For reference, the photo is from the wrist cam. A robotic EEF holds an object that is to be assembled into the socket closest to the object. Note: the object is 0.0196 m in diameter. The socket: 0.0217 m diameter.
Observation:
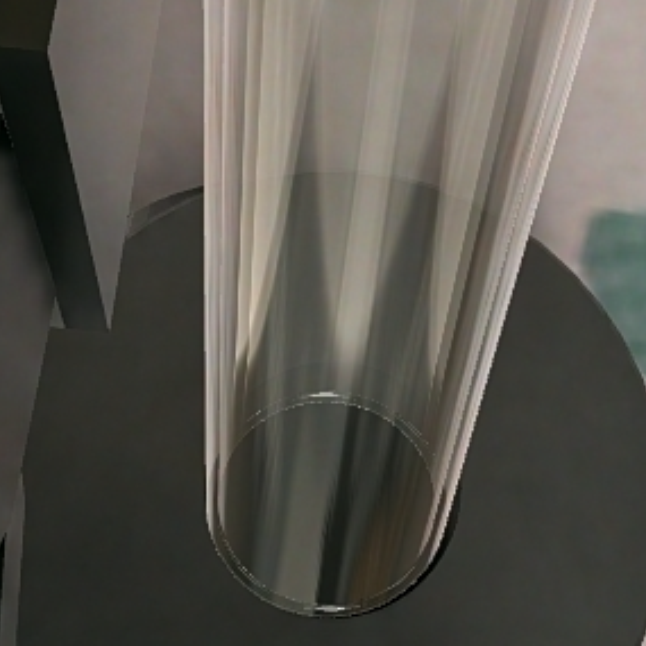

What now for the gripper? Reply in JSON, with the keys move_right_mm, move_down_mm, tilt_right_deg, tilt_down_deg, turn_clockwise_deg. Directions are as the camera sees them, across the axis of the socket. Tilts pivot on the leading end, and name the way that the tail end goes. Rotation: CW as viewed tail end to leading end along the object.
{"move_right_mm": 0.7, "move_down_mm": -2.0, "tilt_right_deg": -1, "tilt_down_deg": 13, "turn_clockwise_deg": 0}
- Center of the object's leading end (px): (327, 501)
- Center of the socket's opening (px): (333, 486)
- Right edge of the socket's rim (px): (461, 488)
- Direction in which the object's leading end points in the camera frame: [-0.10, 0.55, 0.83]
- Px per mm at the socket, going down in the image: 11.9
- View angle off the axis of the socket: 10.6°

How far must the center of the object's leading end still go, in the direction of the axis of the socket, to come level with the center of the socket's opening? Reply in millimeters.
Hard to tell from nearly end-on: probably 2 to 18 mm. A look from the side would settle it.
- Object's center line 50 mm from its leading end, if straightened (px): (361, 345)
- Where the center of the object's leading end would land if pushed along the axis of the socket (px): (325, 510)
